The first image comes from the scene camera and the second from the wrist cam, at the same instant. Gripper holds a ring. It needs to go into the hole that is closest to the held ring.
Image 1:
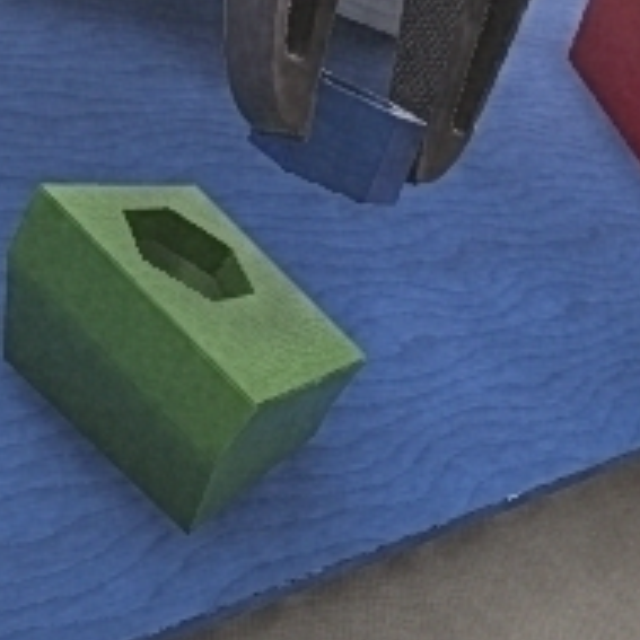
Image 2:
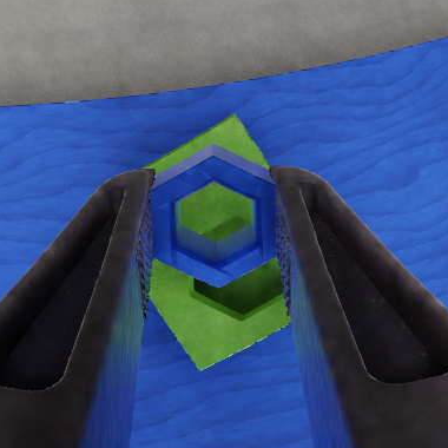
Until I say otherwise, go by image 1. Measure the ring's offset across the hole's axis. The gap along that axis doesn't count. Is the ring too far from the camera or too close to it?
Too close to the camera, by 12.5 mm.

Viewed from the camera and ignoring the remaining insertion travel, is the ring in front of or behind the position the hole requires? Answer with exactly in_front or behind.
in_front

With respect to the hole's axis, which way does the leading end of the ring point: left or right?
Right

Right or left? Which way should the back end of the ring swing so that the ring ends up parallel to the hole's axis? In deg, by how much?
Right, 12.9°

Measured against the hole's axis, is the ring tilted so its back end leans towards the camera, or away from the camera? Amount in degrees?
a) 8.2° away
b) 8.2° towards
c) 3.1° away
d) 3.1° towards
a

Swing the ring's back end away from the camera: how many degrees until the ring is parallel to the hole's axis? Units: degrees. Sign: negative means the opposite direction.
-8.2
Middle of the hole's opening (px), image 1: [190, 252]
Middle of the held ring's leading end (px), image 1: [322, 174]
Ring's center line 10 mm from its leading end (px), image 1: [348, 104]
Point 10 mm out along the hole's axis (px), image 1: [219, 205]
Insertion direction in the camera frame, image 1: [-0.60, 0.62, 0.50]
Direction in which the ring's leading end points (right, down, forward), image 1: [-0.40, 0.80, 0.45]
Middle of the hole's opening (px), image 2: [238, 269]
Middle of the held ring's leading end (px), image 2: [215, 204]
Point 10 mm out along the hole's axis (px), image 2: [235, 275]
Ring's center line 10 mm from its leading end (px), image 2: [215, 220]
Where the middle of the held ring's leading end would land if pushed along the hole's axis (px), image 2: [229, 200]
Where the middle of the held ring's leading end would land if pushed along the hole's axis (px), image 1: [226, 318]

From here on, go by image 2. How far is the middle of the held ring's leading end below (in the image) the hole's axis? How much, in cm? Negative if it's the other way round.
-1.61

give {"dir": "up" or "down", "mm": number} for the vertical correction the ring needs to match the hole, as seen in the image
{"dir": "down", "mm": 16.1}

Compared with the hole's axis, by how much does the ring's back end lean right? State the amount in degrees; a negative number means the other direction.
6.5

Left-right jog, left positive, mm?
-1.9 mm

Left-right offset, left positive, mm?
1.9 mm
